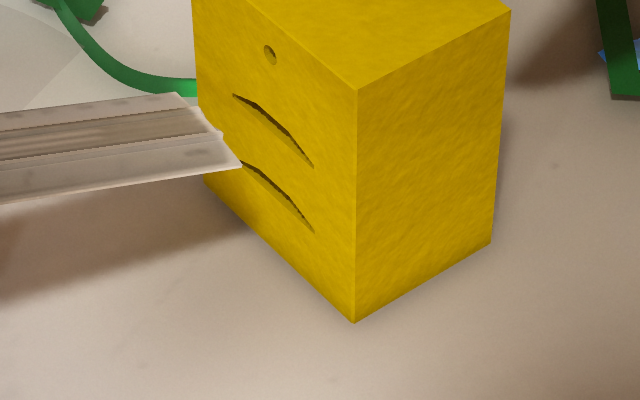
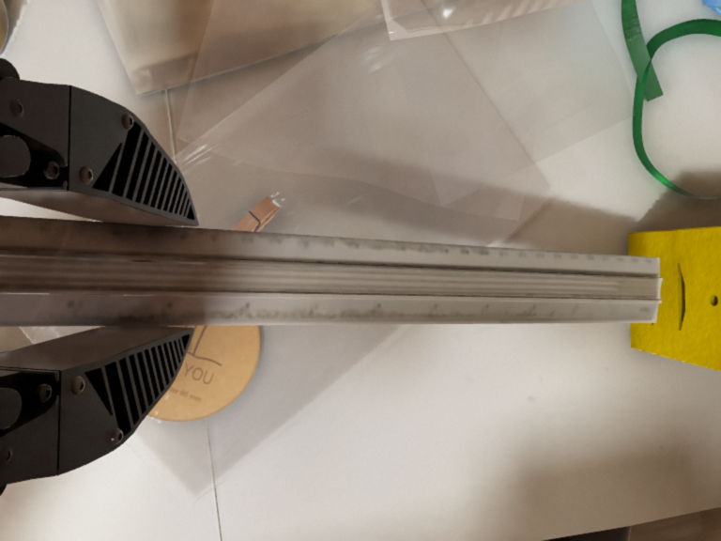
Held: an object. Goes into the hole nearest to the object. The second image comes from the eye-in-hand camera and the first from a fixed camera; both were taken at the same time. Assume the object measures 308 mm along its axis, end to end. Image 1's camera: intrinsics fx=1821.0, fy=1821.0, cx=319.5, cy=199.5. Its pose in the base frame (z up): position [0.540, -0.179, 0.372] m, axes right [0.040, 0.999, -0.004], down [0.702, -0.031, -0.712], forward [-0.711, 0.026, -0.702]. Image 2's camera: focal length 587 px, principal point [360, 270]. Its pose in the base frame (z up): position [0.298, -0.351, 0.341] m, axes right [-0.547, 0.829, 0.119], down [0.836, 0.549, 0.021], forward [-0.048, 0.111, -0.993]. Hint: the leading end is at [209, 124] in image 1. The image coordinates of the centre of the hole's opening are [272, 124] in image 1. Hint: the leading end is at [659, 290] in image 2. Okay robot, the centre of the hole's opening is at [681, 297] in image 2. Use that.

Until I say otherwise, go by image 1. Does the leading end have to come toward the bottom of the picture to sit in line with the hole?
yes
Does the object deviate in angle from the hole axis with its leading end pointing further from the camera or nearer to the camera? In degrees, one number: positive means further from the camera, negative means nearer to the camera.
+11.0
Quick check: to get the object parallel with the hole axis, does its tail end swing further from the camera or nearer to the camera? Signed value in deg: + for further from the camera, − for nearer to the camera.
+11.0
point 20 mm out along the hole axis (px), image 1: [205, 159]
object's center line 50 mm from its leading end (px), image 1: [24, 150]
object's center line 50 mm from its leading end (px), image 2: [583, 288]
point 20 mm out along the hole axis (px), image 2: [644, 299]
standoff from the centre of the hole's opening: 15.6 mm
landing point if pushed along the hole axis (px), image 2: [689, 289]
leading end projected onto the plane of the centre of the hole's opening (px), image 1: [261, 98]
